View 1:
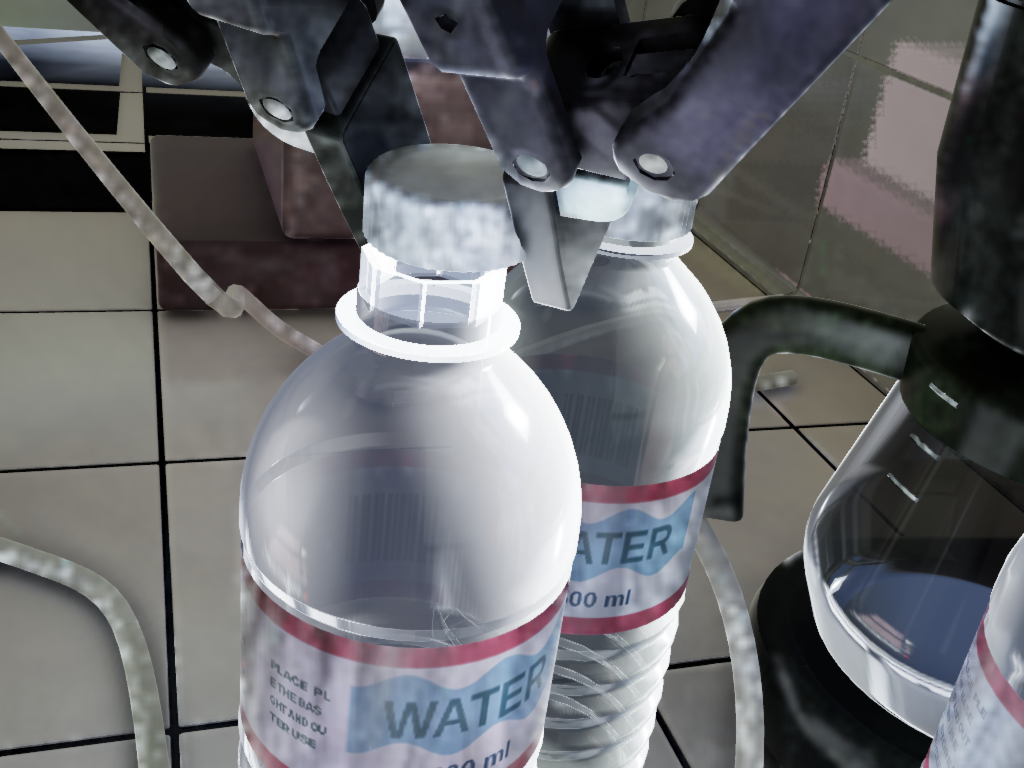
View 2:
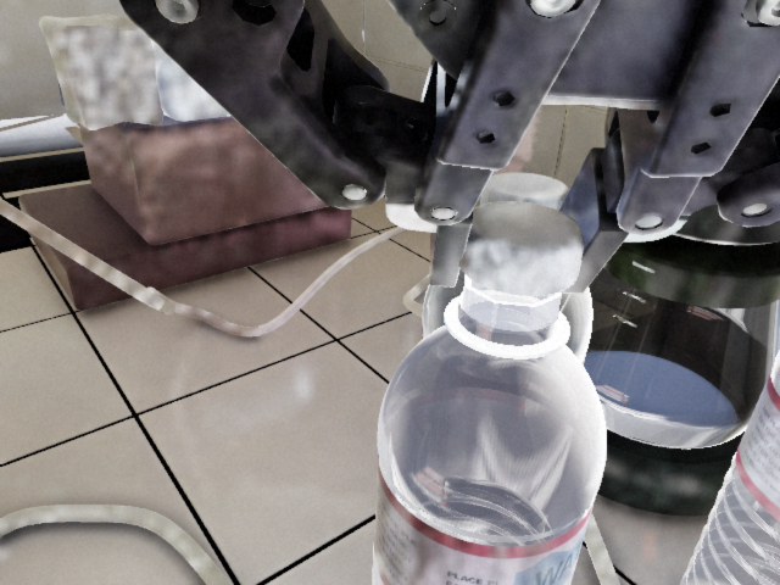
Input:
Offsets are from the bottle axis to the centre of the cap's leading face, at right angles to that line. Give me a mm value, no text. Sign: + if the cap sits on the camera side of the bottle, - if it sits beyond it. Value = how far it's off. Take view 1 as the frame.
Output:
-2.7

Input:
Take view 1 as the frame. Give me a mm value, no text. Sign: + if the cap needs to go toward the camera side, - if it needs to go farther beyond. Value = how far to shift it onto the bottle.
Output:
2.7

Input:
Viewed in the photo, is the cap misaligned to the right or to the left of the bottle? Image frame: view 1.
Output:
Right

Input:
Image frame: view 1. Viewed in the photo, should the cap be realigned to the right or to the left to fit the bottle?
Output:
Left

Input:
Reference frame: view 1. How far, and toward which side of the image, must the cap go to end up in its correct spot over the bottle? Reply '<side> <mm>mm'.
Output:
left 2.6mm

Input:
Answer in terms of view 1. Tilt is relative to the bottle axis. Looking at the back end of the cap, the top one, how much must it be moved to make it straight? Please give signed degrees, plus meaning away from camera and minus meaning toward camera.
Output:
+3°
